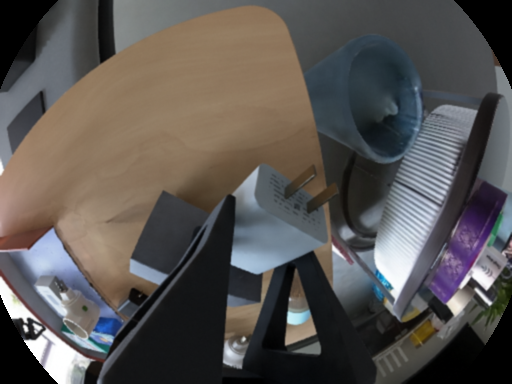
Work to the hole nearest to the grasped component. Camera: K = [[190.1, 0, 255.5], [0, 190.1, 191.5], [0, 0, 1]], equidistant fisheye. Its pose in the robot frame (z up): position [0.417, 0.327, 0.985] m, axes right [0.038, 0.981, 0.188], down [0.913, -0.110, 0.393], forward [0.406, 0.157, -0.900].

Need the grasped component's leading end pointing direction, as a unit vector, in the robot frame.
[0.72, -0.53, -0.44]
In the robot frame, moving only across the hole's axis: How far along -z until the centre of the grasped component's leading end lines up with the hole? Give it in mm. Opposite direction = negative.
0.9
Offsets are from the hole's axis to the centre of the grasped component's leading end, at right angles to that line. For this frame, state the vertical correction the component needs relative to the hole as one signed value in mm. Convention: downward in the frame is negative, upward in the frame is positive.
+2.2 mm
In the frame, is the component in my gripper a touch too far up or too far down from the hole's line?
down
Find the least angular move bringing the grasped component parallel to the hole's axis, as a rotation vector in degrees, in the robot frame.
[0, 0, 0]
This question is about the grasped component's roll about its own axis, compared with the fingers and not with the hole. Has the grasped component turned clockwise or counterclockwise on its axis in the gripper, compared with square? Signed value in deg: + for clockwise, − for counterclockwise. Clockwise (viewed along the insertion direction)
1
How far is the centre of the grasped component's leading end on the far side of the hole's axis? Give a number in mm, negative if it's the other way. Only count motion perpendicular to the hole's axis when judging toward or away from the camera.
0.5
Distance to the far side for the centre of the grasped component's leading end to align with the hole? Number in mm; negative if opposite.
-0.5
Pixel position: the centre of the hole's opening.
[219, 252]
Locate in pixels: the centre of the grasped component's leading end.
[235, 246]
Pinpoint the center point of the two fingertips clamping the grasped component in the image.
[263, 220]
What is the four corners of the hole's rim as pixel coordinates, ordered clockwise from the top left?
[195, 223], [247, 246], [243, 279], [185, 259]
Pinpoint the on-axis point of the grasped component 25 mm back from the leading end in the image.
[262, 227]
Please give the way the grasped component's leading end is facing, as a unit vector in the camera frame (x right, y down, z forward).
[-0.58, 0.54, 0.61]
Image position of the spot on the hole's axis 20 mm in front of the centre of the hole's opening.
[234, 241]
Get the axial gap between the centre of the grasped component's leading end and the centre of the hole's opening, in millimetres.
17.5
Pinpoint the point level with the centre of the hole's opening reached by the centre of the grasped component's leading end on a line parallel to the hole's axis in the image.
[221, 255]
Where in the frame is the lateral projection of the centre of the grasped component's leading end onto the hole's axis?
[232, 243]
